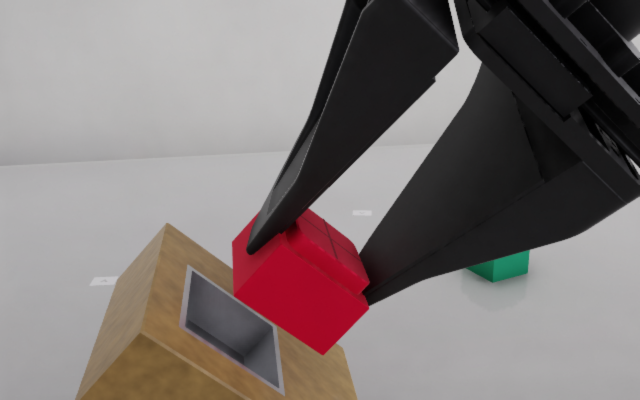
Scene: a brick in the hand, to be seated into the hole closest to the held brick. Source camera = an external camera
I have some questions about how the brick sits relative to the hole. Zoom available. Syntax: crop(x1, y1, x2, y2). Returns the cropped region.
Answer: crop(110, 120, 390, 400)
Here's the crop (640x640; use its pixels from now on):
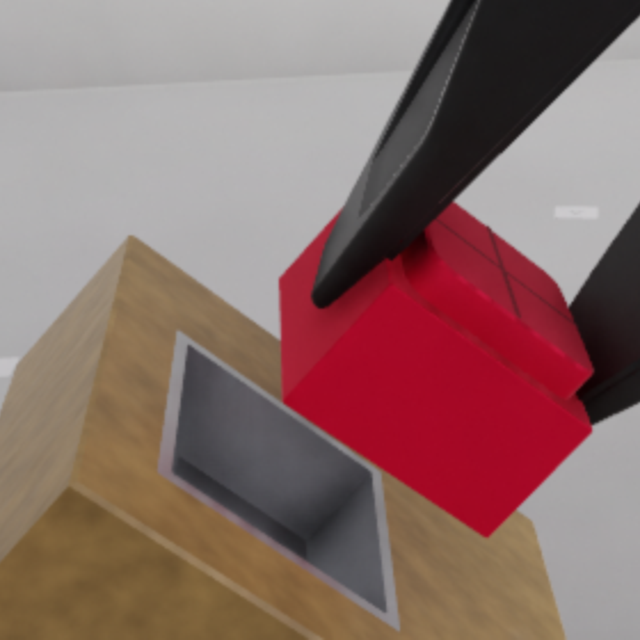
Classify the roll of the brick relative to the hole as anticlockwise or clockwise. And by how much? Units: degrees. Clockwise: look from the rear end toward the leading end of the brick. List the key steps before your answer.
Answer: Across its leading end, its midline runs from (279, 335) to (470, 466)
Matched to the hole, that would run from (279, 333) to (470, 468)
So it's rolled about 2° anticlockwise
Answer: anticlockwise, 2°
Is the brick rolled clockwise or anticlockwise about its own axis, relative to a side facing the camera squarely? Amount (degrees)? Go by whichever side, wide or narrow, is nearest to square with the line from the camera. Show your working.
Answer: Across its leading end, its midline runs from (279, 335) to (470, 466)
Square to the camera, that would run from (287, 317) to (468, 489)
So it's rolled about 24° anticlockwise
Answer: anticlockwise, 24°
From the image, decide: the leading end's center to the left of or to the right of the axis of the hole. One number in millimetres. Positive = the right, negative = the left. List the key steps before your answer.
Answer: Leading end at (377, 403), hole at (282, 472)
Gap along the axis ≈ 15.1 mm
Pushed straight in, it lands at (301, 484)
Its miss has a component of 22.4 px to the right
Scale that way ≈ 7.78 px/mm
Offset = 22.4 / 7.78 = 2.9 mm
Answer: 2.9
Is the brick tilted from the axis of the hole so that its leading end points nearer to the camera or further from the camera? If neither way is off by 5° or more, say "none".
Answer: none
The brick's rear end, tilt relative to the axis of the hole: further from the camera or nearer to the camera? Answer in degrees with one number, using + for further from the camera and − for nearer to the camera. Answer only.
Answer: -1
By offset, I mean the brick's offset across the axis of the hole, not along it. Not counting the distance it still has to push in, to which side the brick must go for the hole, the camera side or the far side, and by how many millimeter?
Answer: To the camera side, 1.3 mm.
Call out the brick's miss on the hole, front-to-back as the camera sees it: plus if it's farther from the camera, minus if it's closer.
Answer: +1.3 mm
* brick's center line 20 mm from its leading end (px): (481, 292)
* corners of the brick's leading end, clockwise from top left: (277, 278), (455, 402), (487, 540), (281, 403)
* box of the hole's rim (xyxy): [171, 343, 387, 614]
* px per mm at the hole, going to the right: 7.8
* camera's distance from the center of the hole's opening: 19.5 cm
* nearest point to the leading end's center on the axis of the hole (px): (358, 389)
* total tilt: 1°
